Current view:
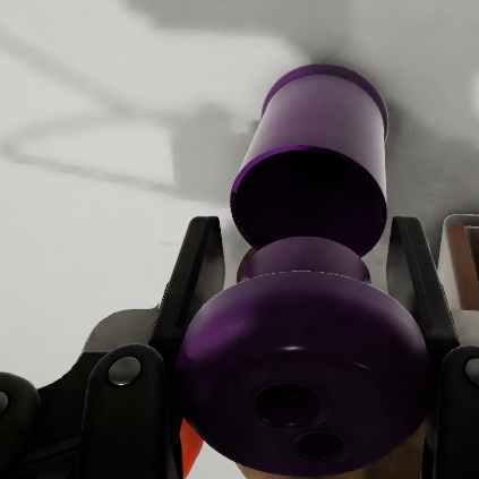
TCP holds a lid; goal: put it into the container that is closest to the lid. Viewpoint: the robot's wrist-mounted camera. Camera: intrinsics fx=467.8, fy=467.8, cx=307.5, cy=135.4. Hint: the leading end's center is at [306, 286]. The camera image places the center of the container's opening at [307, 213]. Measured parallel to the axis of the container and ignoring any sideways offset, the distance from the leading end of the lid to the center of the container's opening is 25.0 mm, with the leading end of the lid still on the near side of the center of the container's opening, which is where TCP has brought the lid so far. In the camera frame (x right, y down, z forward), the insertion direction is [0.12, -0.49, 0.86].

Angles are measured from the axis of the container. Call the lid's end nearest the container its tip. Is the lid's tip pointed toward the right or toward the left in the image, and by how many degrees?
Toward the left, 6°
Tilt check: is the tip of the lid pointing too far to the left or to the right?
left
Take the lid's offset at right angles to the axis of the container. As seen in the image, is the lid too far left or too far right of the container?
Too far right
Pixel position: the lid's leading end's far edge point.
[298, 329]
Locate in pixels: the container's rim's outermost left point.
[235, 200]
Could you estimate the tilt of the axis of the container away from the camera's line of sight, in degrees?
39
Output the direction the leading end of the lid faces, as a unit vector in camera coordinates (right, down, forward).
[0.02, -0.49, 0.87]
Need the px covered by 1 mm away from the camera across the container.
2.9
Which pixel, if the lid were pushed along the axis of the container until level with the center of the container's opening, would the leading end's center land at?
[317, 215]
